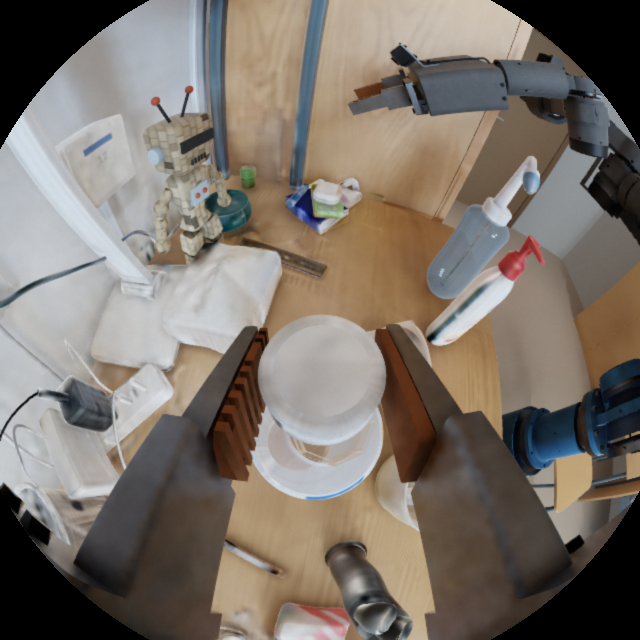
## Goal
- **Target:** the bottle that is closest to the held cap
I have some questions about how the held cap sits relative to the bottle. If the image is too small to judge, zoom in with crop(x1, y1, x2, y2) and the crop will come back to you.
crop(210, 260, 440, 490)
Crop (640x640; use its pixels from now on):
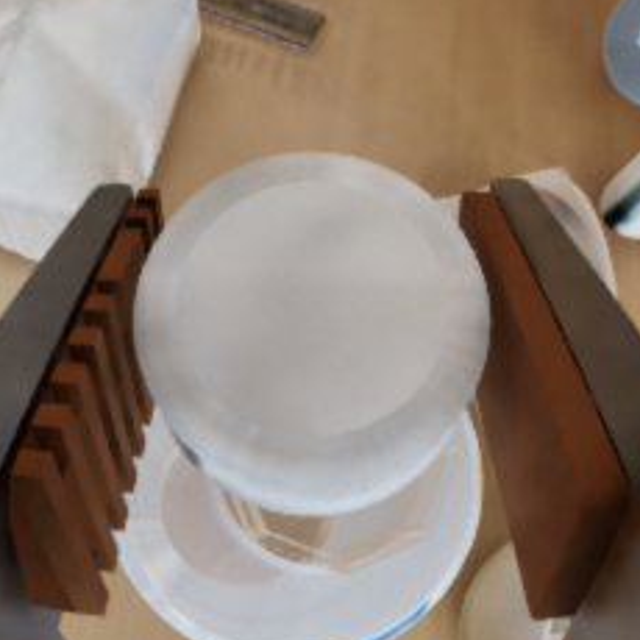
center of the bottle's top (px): (344,454)
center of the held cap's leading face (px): (311,360)
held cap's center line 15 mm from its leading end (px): (312,309)
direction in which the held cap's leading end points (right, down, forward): [0.00, 0.52, 0.86]
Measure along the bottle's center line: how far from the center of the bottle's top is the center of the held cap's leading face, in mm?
Unclear from nearly end-on: about 0 to 7 mm. A look from the side would help.
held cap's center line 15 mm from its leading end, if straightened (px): (339,314)
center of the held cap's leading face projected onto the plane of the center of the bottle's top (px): (305,368)
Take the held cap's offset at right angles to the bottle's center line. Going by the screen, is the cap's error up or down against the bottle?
The error is up on the screen.
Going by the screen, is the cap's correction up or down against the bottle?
The correction is down on the screen.
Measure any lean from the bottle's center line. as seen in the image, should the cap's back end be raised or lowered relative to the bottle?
it should be lowered.
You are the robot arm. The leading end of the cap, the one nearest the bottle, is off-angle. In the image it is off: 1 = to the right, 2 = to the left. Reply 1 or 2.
1
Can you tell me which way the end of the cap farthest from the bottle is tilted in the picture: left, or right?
Left
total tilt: 8°
